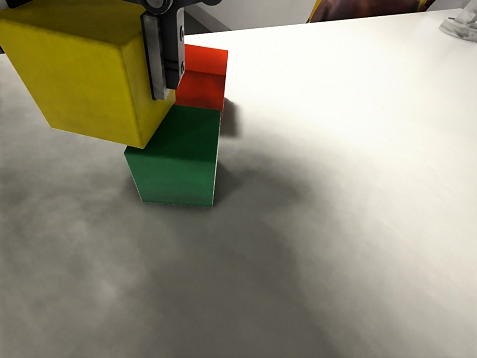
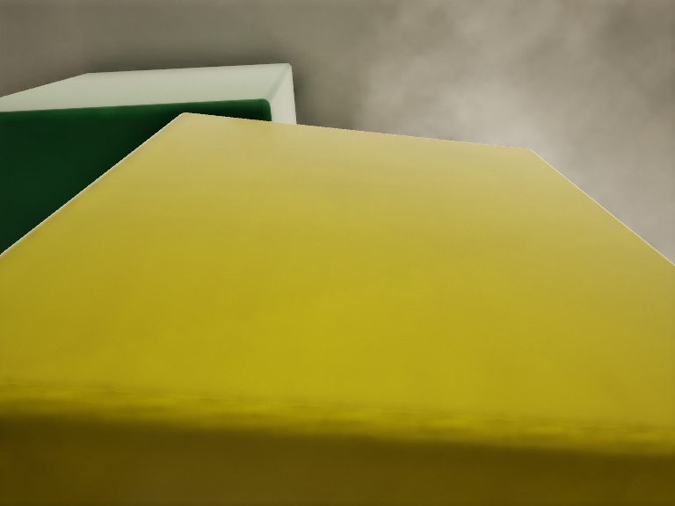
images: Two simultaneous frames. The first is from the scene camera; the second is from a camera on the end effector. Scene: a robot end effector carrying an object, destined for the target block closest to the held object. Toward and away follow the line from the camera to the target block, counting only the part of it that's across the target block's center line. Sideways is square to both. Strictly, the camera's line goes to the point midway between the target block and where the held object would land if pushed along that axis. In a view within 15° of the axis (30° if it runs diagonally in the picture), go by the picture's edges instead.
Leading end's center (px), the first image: (120, 112)
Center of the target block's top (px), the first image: (178, 128)
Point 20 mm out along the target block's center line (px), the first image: (175, 99)
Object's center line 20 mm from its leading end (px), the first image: (111, 80)
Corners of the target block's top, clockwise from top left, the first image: (147, 100), (221, 109), (216, 162), (122, 153)
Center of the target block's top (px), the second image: (140, 258)
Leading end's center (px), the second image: (340, 277)
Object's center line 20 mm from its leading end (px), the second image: (342, 363)
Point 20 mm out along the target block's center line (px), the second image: (84, 333)
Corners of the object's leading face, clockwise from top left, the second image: (179, 110), (533, 147), (452, 393), (197, 374)
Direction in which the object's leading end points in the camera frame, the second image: [0.00, -0.50, 0.87]
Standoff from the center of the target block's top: 3.8 mm
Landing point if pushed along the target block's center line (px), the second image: (340, 266)
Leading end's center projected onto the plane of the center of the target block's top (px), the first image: (122, 118)
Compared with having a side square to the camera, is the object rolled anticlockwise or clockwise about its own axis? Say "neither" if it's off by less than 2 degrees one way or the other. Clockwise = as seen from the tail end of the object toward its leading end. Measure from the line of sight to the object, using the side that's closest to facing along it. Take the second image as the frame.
Clockwise
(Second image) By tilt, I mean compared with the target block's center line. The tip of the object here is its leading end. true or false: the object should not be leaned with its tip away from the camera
false
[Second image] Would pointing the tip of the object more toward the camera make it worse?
Yes
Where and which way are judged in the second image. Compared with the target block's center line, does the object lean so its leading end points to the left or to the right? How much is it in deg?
1 degree right
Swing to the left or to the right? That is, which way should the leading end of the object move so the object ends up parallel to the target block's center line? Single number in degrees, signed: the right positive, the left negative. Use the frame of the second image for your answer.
-1
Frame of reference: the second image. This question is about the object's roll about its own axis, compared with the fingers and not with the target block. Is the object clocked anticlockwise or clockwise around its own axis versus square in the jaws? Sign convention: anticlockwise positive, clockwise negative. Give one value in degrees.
-8
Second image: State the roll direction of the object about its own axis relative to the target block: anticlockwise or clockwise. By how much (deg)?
9 degrees clockwise
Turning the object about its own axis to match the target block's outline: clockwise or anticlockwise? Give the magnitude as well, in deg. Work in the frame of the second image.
9 degrees anticlockwise
